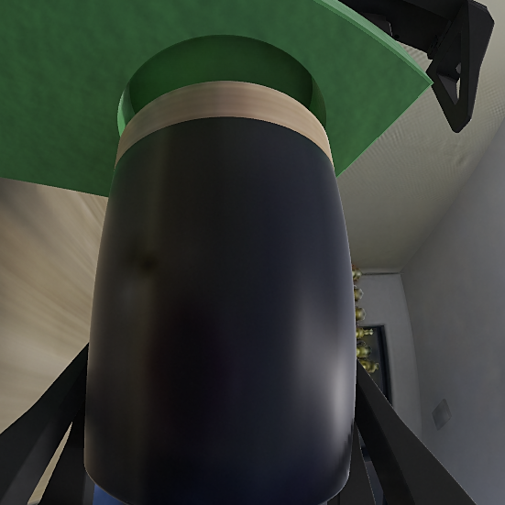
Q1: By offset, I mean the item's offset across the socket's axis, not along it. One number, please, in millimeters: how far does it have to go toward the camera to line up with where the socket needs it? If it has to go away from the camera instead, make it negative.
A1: +4 mm
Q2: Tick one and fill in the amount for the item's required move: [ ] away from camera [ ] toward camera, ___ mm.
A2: Toward camera, 4 mm
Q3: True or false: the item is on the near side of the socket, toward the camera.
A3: False
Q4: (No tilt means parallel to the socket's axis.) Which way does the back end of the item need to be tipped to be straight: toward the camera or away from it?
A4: The back end needs to be tipped toward the camera.
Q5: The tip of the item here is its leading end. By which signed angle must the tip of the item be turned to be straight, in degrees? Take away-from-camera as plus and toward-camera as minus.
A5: +10°
